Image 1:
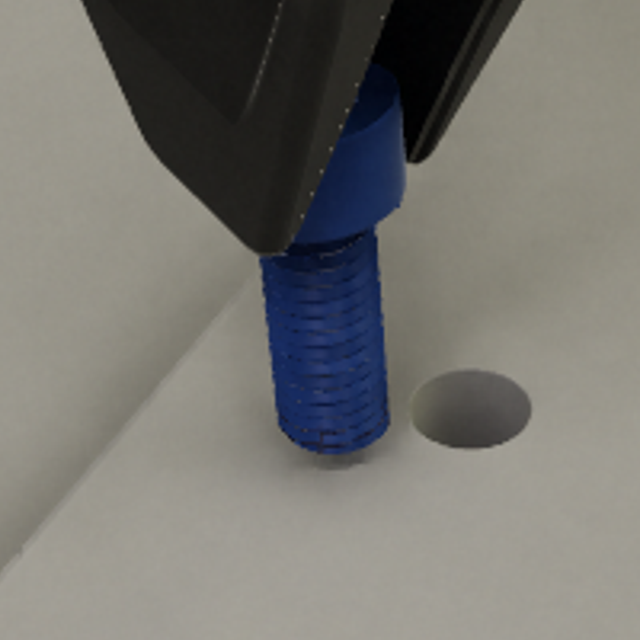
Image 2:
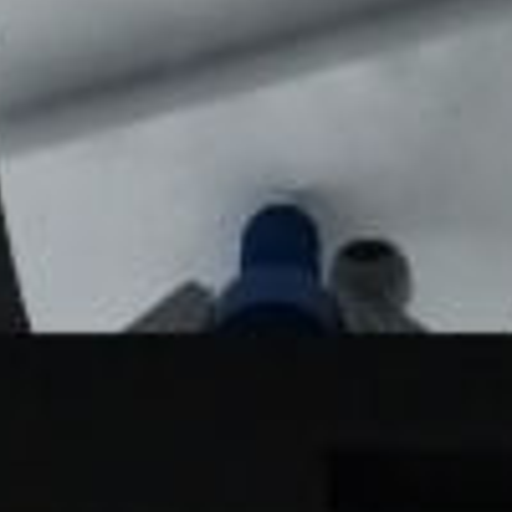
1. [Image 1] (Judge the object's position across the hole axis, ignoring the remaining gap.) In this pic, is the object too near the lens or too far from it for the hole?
Too near

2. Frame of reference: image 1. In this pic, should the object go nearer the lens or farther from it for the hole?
Farther

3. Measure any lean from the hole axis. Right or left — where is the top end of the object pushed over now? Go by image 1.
It is pushed over to the left.

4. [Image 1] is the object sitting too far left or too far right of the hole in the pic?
too far left
